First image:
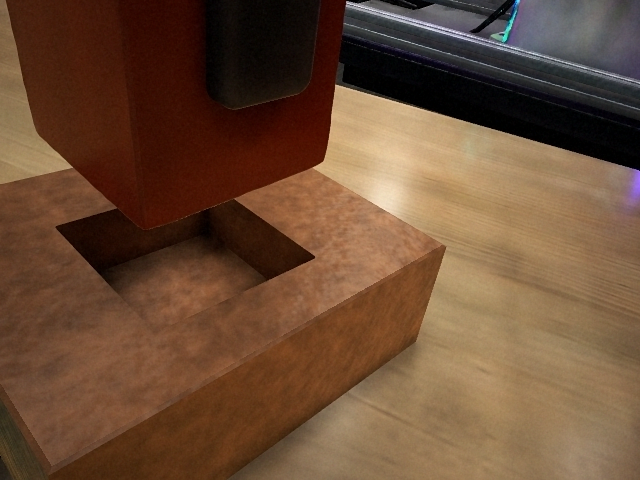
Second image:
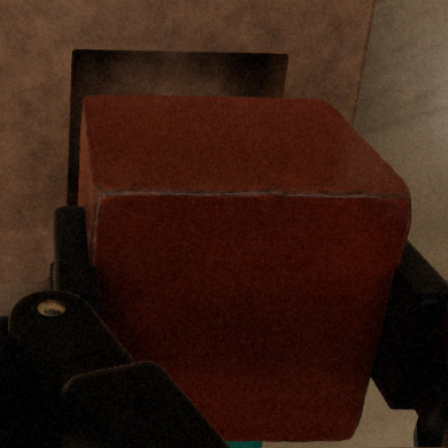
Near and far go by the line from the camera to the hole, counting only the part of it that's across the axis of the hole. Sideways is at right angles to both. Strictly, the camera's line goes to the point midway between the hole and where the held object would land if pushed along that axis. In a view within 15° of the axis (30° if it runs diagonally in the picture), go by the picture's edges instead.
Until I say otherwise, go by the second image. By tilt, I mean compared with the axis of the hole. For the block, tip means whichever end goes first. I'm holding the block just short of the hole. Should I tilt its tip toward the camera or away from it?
Away from the camera.

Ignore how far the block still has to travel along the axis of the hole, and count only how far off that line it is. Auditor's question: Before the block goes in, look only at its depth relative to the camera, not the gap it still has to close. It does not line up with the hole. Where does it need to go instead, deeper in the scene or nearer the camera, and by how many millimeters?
Nearer the camera, 2.7 mm
